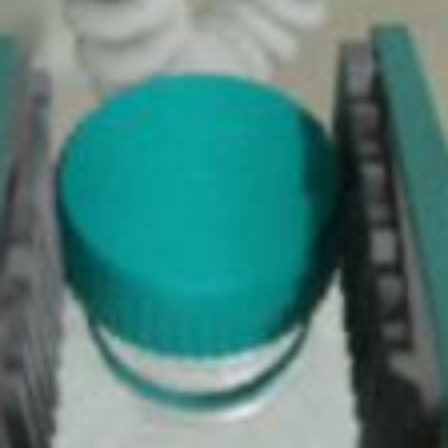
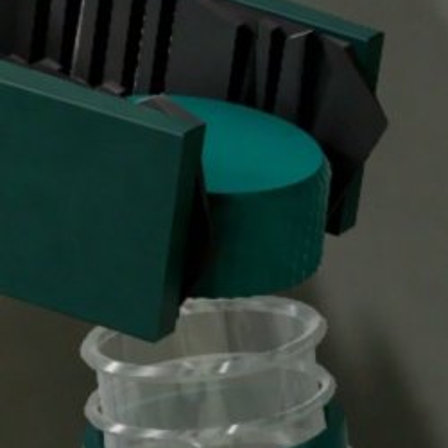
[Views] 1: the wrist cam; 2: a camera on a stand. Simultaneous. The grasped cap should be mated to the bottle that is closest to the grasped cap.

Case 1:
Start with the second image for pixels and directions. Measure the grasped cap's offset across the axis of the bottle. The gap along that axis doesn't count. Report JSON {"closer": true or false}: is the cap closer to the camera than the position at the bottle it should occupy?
{"closer": false}
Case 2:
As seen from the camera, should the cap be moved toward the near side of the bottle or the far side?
near
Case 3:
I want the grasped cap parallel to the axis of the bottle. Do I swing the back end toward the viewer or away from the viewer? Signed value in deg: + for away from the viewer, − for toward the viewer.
+7
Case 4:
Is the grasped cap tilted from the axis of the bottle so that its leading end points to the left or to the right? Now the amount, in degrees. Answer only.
12 degrees left
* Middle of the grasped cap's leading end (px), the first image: [199, 240]
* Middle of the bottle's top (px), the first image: [200, 260]
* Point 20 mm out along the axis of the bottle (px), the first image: [202, 187]
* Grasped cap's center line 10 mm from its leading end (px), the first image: [199, 182]
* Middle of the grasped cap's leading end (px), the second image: [180, 241]
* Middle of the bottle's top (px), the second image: [202, 329]
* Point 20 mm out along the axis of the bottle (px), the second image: [183, 158]
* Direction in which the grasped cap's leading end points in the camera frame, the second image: [-0.09, 0.92, 0.38]
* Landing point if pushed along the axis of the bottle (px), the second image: [189, 328]
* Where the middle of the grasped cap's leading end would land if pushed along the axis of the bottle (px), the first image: [198, 273]
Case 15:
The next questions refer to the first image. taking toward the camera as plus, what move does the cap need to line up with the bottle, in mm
-2 mm
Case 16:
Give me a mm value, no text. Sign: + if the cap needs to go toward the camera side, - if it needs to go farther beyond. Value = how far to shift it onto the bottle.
-2
